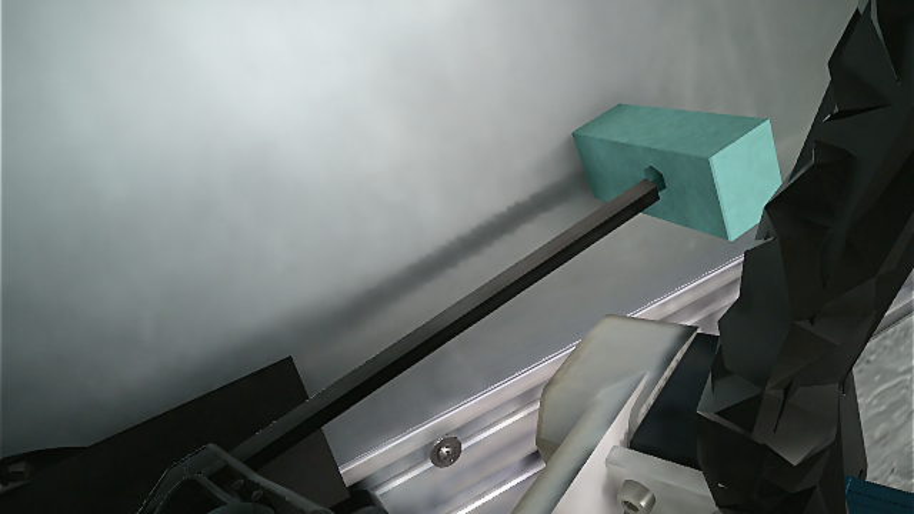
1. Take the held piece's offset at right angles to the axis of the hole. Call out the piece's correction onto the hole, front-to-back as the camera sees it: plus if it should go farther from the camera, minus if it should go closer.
+2 mm
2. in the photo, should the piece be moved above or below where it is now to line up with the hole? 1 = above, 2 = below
1
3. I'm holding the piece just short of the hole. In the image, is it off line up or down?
down
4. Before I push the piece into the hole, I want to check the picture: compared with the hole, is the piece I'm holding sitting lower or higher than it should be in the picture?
lower
